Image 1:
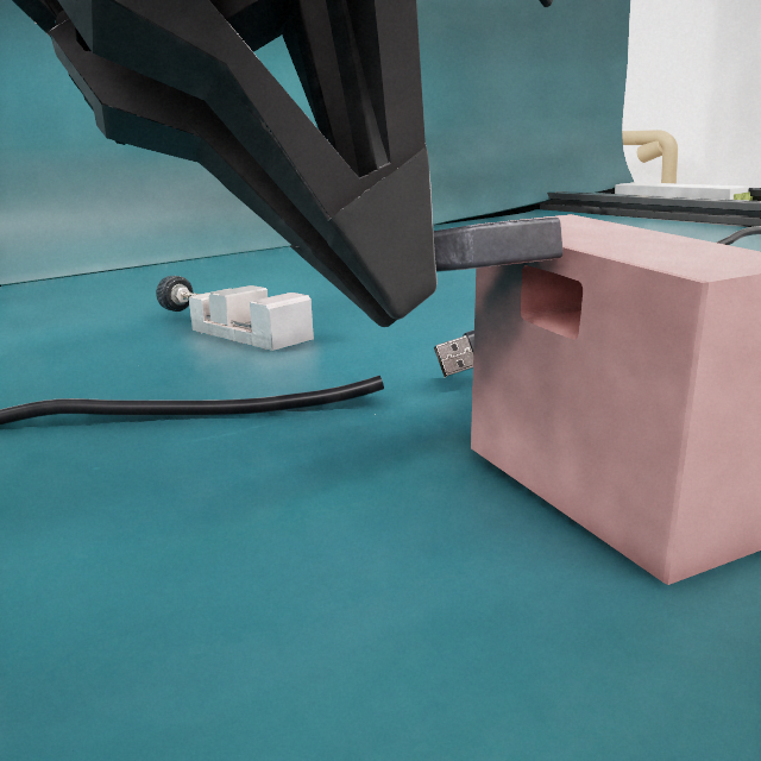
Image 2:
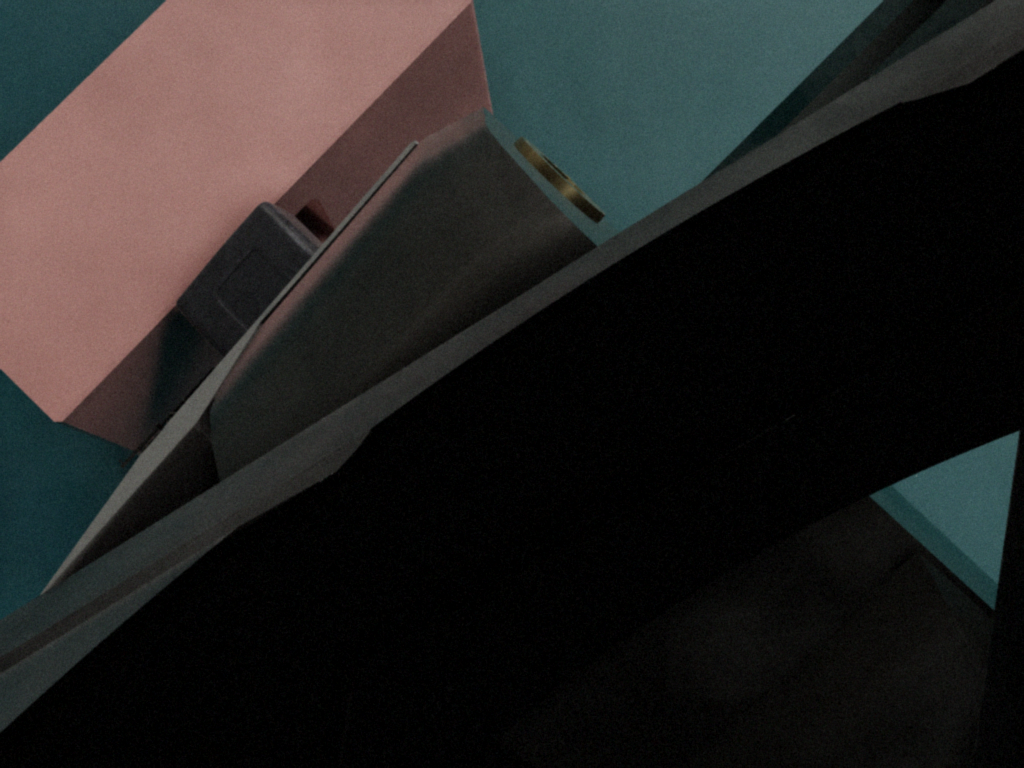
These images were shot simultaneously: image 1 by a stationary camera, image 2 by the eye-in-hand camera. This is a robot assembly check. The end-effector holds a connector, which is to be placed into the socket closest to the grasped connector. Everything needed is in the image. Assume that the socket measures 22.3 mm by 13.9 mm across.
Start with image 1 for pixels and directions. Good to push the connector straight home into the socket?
Not yet. Swing the connector's tail end 3° toward the viewer, pivoting on its leading end. Turn it 14° clockwise, as seen from its tail end. Shift the connector 14 mm toward the bottom of the picture. Then slide it straight in.
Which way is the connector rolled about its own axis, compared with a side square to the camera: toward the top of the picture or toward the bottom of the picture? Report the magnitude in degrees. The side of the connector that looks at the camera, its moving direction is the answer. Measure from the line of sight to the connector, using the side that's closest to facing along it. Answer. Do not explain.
2° up
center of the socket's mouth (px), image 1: x=549, y=301
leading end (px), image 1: x=541, y=240
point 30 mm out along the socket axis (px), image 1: x=439, y=318
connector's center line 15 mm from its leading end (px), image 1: x=484, y=246
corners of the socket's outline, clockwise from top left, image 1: x=522, y=263, x=583, y=281, x=578, y=342, x=519, y=318
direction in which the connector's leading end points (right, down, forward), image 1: [0.92, -0.15, 0.36]
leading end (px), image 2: x=233, y=256
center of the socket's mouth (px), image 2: x=272, y=271
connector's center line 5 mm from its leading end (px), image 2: x=259, y=283
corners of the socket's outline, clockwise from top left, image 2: x=315, y=194, x=338, y=232, x=231, y=344, x=197, y=316
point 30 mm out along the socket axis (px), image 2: x=430, y=412
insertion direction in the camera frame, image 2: [-0.74, -0.64, 0.20]
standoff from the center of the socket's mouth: 1 mm
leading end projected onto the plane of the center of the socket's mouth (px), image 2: x=225, y=250
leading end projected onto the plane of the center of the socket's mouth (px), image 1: x=546, y=239
